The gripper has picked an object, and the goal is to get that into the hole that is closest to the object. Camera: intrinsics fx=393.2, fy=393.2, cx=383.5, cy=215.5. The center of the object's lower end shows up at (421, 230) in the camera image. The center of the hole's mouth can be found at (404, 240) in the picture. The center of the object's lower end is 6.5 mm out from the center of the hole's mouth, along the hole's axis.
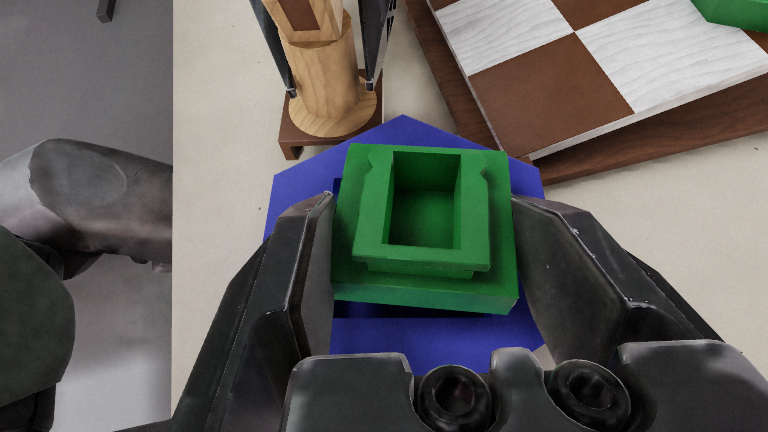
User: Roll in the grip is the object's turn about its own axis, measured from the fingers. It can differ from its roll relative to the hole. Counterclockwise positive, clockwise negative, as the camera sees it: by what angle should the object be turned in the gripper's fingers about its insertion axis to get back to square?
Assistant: 8°

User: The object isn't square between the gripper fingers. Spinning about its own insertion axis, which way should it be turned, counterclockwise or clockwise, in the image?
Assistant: counterclockwise

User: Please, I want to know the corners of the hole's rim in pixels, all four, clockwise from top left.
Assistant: (333, 177), (475, 174), (492, 317), (322, 318)

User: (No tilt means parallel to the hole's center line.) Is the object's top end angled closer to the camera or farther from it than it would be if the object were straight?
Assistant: It's angled farther from the camera.

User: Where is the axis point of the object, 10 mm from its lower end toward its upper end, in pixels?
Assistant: (422, 210)

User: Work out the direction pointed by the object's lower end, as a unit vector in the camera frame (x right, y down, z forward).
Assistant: [0.04, 0.54, 0.84]

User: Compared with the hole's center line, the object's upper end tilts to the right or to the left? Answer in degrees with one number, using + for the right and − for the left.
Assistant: +1

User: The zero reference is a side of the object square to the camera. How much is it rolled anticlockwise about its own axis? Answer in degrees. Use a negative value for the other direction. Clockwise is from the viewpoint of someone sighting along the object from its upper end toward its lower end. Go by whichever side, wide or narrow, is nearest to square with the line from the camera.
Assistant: +1

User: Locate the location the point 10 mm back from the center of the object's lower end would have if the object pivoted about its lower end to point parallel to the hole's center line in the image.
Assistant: (422, 213)

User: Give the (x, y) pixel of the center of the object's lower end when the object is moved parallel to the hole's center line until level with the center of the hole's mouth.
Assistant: (420, 240)

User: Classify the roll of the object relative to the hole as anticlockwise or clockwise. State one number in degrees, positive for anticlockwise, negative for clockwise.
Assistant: -5

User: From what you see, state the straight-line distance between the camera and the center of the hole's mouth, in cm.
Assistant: 11.7 cm

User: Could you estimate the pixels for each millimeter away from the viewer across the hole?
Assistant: 3.1
